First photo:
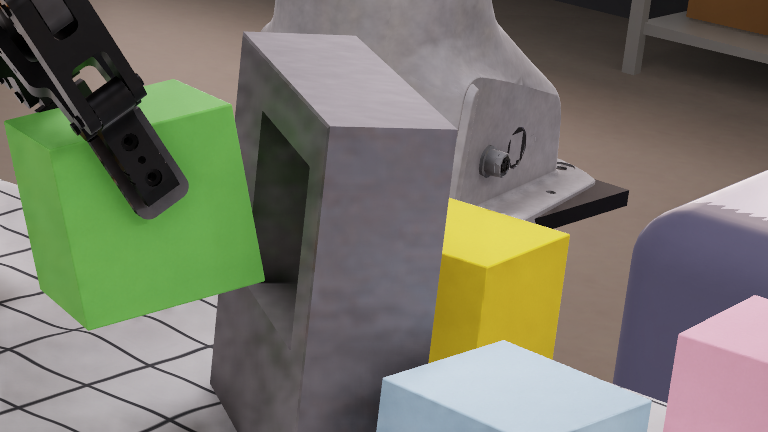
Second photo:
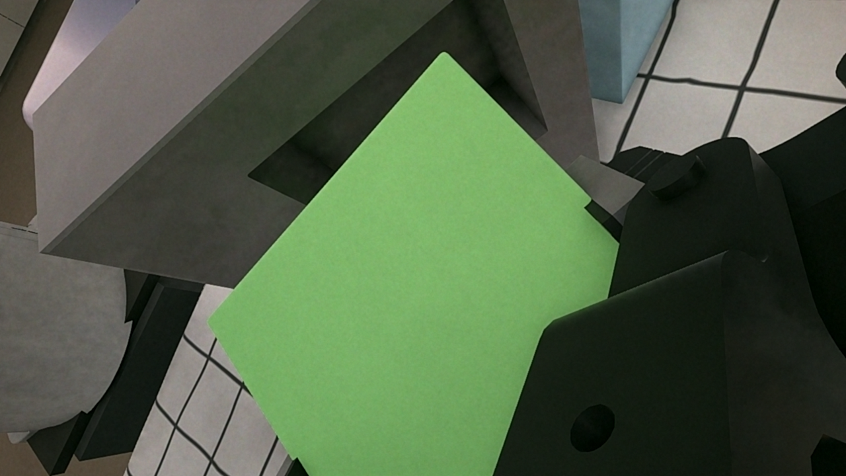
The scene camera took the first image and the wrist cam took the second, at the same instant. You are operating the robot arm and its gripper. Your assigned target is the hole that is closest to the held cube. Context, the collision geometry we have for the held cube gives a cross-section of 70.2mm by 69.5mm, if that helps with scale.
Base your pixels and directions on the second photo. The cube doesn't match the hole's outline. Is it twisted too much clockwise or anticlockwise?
anticlockwise

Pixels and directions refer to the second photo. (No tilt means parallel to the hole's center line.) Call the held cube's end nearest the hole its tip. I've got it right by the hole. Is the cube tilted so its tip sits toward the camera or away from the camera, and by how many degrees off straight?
Tip toward the camera, 12°

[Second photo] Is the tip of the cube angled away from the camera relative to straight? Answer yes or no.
no

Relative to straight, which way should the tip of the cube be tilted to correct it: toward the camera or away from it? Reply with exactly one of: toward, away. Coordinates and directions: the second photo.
away

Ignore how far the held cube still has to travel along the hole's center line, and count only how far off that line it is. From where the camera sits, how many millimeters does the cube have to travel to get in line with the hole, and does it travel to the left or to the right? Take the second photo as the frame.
16.3 mm, to the right

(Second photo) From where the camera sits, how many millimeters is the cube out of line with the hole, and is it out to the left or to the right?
16.3 mm, to the left

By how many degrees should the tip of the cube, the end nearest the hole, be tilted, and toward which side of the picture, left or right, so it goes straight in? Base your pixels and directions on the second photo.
10° to the right

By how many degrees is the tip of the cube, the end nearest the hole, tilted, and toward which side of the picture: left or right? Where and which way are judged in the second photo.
10° to the left

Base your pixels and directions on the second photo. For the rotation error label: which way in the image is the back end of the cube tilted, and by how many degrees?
Right, 10°

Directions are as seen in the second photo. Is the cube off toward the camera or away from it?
toward

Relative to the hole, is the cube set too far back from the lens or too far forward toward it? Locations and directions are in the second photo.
Too far forward toward the lens, 12.7 mm.

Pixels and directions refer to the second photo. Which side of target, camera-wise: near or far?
Near.
